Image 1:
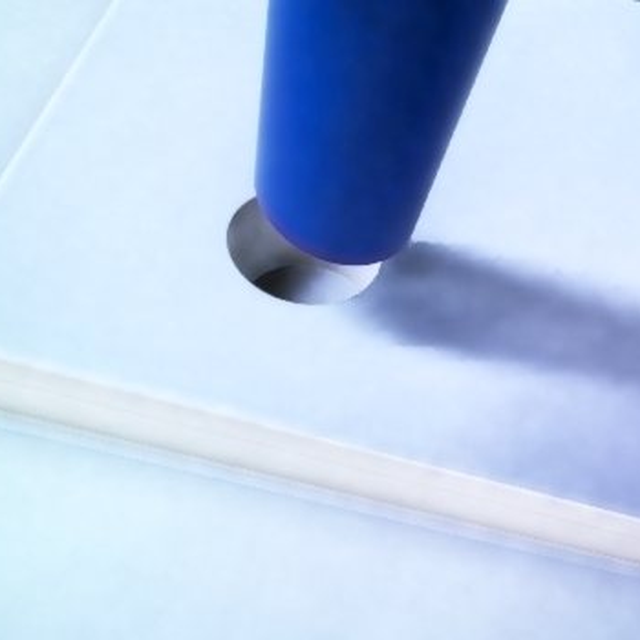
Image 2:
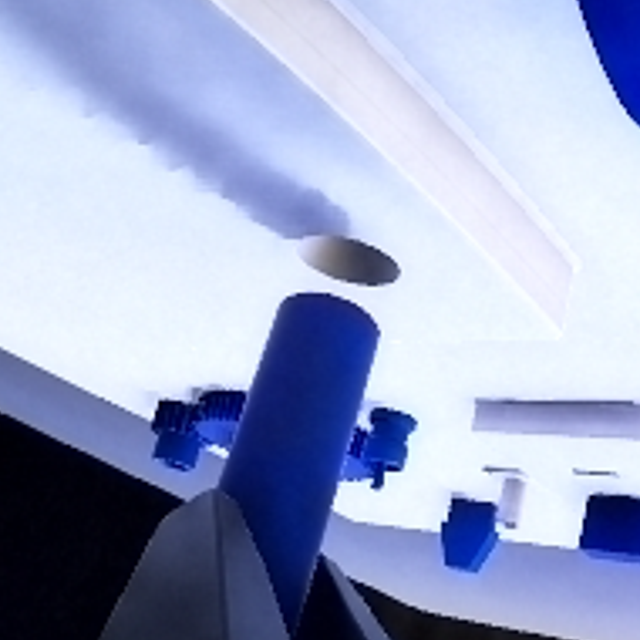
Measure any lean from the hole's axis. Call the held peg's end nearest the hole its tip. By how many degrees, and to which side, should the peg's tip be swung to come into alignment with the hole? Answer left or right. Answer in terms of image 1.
7 degrees, right

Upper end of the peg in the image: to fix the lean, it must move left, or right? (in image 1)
left

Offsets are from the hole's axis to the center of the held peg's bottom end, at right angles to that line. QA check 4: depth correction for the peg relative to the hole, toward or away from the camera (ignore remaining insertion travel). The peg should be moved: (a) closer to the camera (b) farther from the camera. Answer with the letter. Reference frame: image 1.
b

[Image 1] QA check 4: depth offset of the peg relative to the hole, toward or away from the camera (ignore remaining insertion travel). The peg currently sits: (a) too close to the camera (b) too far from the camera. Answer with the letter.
a

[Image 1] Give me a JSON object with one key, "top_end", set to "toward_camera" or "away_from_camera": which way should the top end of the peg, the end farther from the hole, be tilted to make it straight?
{"top_end": "away_from_camera"}

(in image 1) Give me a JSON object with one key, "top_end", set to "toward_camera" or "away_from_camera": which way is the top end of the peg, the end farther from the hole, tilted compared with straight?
{"top_end": "toward_camera"}

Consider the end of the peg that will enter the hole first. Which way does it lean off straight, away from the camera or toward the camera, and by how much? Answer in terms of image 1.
Away from the camera, 8°

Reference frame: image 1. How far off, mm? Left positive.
-3 mm

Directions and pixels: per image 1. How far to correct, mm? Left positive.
3 mm
